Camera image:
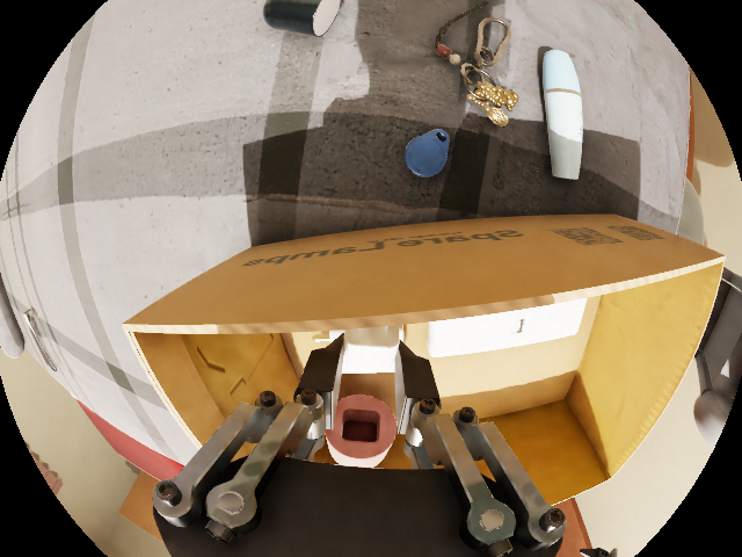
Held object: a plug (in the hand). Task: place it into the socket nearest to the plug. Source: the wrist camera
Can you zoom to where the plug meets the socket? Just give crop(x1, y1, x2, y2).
crop(210, 310, 430, 530)
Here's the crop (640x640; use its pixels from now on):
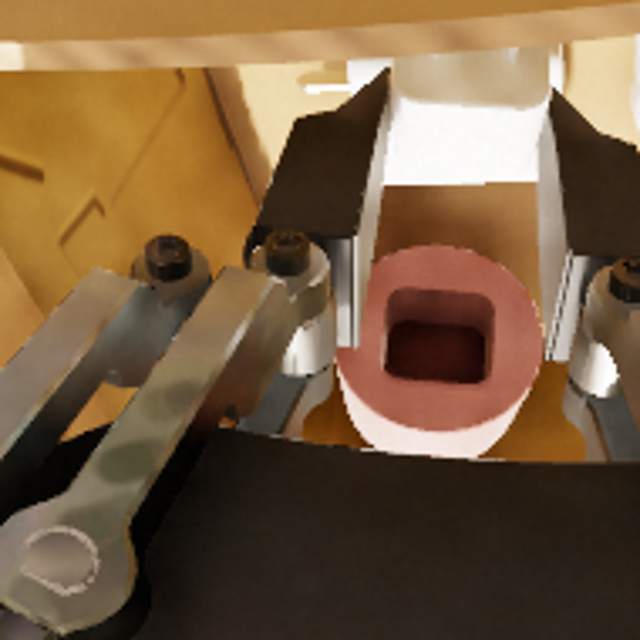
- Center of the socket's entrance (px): (438, 334)
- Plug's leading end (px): (464, 122)
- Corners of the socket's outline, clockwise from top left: (388, 285), (495, 293), (492, 385), (377, 376)
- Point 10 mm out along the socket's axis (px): (440, 321)
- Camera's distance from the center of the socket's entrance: 20.7 cm
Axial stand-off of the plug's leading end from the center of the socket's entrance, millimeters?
Unclear at this size: about 67 to 88 mm. A closer look would settle it.
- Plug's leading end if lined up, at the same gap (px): (455, 208)
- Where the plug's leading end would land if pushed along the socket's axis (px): (446, 269)
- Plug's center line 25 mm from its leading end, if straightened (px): (475, 39)
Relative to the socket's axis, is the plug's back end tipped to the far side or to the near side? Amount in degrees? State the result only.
Near side, 7°
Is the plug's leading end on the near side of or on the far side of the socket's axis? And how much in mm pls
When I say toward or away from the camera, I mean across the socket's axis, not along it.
Far side, 20 mm
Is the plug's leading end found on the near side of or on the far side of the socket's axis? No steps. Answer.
Far side
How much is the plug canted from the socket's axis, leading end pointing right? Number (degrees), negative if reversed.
+1
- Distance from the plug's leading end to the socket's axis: 20 mm
